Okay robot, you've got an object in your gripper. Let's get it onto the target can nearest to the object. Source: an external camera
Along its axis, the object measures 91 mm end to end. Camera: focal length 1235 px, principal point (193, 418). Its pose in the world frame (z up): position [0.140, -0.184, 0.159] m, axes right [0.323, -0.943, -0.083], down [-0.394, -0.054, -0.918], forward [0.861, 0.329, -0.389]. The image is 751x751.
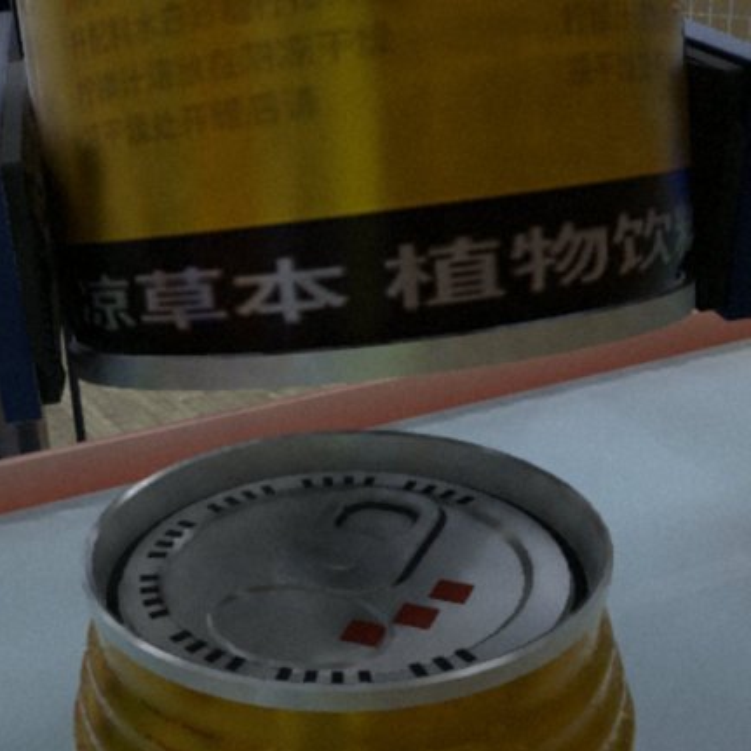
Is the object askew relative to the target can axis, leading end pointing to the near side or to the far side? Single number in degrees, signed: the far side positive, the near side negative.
-12
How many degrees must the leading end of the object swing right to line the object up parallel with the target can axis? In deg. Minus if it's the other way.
-4
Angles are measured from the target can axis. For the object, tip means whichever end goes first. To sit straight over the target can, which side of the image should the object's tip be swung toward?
Left
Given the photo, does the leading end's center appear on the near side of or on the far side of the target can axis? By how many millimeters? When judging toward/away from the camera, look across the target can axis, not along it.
far side, 3.8 mm
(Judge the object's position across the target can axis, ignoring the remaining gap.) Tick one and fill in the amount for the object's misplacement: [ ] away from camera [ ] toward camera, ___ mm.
Away from camera, 3.8 mm
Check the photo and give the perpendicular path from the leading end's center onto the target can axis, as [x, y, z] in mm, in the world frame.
[-4.7, 3.4, 0.0]
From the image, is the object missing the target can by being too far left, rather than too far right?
No
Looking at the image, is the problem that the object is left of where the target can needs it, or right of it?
It's right of it.
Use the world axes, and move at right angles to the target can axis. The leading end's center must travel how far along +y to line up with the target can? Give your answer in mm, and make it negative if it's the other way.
+3.4
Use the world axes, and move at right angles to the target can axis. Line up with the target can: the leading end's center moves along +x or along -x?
-x
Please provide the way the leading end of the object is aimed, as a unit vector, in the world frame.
[-0.20, -0.11, -0.97]
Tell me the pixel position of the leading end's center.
(371, 332)
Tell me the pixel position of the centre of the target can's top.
(339, 533)
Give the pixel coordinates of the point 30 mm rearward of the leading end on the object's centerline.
(343, 46)
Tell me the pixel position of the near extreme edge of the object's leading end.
(374, 380)
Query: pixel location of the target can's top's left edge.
(81, 539)
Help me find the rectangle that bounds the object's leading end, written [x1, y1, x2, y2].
[74, 289, 693, 390]
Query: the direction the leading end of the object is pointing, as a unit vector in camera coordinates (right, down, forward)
[0.12, 0.98, 0.17]
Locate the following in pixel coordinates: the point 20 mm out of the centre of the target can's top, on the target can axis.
(332, 367)
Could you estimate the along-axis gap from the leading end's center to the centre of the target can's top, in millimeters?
22.5 mm
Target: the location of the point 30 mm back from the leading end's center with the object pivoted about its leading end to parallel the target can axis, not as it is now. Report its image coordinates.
(363, 45)
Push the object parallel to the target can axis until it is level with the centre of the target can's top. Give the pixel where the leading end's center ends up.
(377, 516)
